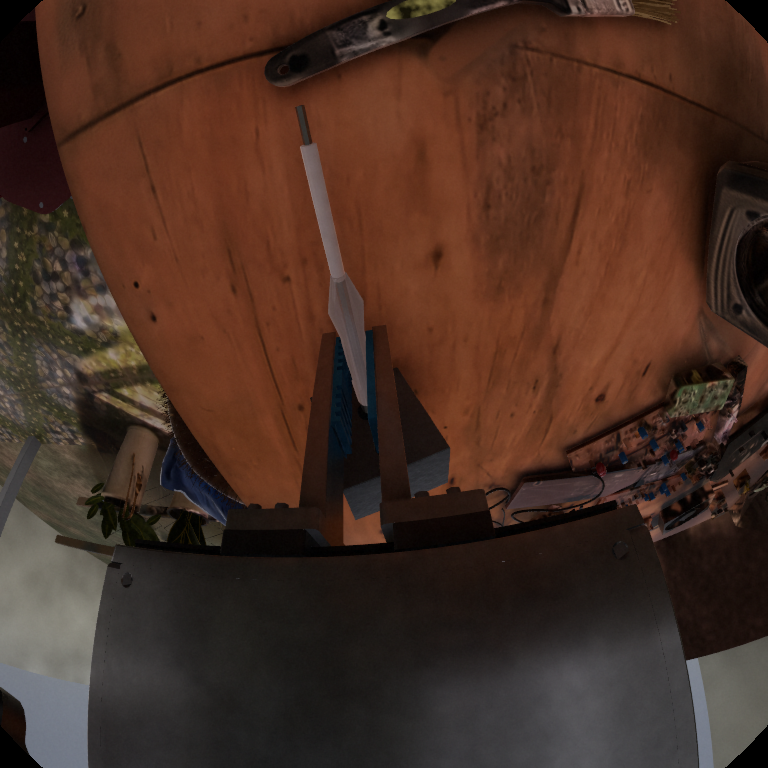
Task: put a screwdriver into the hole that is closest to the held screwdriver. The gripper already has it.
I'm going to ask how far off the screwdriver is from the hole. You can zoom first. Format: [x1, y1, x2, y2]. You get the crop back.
[310, 320, 420, 430]
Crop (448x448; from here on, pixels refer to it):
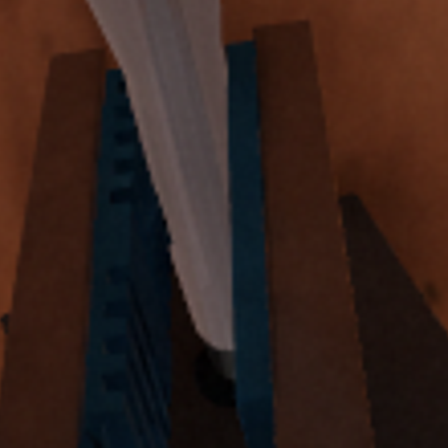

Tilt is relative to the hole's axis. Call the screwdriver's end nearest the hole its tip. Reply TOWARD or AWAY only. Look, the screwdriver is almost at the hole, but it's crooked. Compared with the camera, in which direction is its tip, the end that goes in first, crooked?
AWAY

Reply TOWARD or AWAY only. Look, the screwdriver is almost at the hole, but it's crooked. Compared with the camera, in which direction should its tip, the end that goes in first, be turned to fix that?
TOWARD

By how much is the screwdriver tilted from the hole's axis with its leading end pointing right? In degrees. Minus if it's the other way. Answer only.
2

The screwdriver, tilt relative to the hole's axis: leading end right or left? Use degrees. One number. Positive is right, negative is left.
2
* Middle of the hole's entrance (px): (244, 367)
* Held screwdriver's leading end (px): (246, 354)
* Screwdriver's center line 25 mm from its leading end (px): (212, 219)
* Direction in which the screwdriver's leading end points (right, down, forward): [0.12, 0.64, 0.76]
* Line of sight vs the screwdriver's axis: 37°
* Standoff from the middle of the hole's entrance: 3 mm
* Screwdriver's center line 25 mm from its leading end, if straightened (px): (216, 202)
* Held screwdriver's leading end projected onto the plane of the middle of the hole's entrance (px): (249, 369)
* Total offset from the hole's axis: 1 mm
